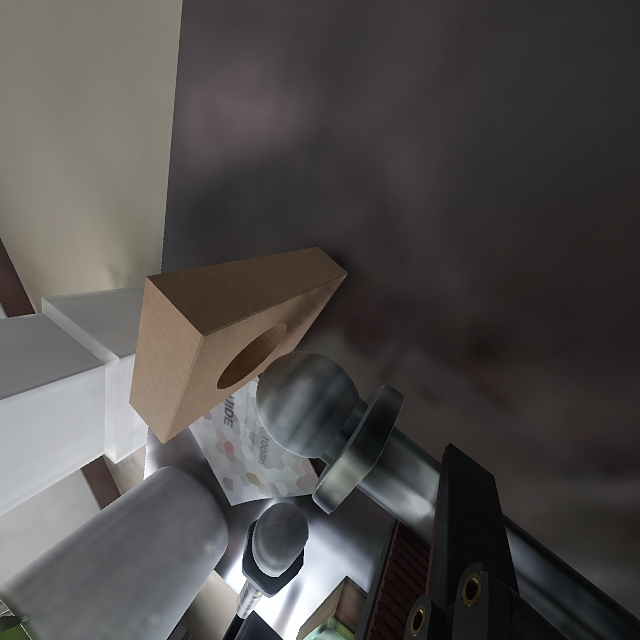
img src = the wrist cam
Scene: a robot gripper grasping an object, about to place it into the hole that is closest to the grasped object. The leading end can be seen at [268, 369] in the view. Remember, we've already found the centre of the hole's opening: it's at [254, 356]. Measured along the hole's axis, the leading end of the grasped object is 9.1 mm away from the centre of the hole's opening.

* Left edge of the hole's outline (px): [219, 389]
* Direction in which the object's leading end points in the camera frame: [-0.80, -0.55, 0.25]
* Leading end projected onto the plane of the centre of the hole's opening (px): [257, 358]
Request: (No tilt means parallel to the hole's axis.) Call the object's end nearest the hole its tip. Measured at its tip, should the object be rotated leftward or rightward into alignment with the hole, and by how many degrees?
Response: Rightward, 6°
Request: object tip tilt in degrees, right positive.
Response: -6
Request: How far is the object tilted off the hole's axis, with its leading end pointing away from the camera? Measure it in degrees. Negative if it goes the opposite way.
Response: 7
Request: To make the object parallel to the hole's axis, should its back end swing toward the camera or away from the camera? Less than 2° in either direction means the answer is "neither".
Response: Away
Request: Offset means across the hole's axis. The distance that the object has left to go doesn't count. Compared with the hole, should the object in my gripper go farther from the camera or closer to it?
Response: It should go closer to the camera.
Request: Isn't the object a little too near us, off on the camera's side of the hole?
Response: No
